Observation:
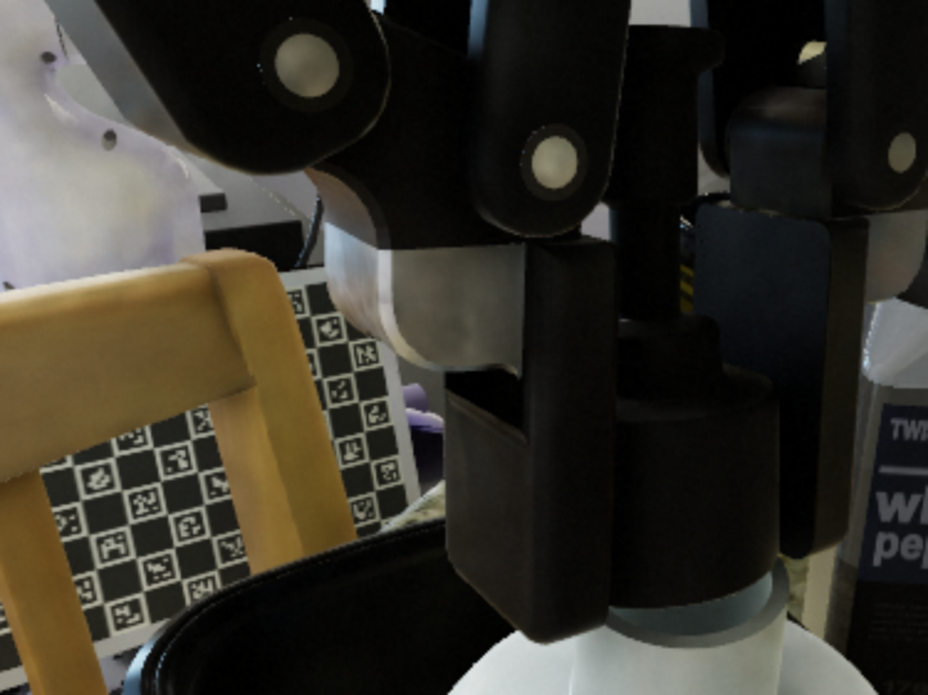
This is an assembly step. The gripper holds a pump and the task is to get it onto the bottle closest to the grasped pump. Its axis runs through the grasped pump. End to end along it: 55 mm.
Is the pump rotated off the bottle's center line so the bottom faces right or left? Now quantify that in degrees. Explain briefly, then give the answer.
Bottom at [652, 552]
50 mm back along its center line: [645, 84]
If it were straight, that would be at [675, 91]
The difference has a component of 34.1 px left
At about 10.54 px/mm, that's 34.1 / 10.54 = 3.2 mm
Its tail end leans asin(3.2 / 50) = 4° that way, so its bottom points right
Answer: right, 4°
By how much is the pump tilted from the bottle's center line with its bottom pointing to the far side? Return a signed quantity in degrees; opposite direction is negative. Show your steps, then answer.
If it were straight, the pump would be seen about 55° from end-on
It's seen about 66° from end-on
Its tail end leans 66 - 55 = 11° to the far side, so its bottom points to the near side
Answer: -11
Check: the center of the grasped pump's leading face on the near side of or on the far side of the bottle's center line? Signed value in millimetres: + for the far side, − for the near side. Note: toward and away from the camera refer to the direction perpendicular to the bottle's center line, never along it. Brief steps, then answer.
Bottom at [652, 552], bottle at [682, 574]
Gap along the axis ≈ 3.0 mm
Pushed straight on, it lands at [650, 574]
Its miss has a component of 2.3 px to the near side
Scale that way ≈ 5.48 px/mm
Offset = 2.3 / 5.48 = 0.4 mm
Answer: -0.4
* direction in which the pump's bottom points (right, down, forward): [0.00, 0.98, 0.21]
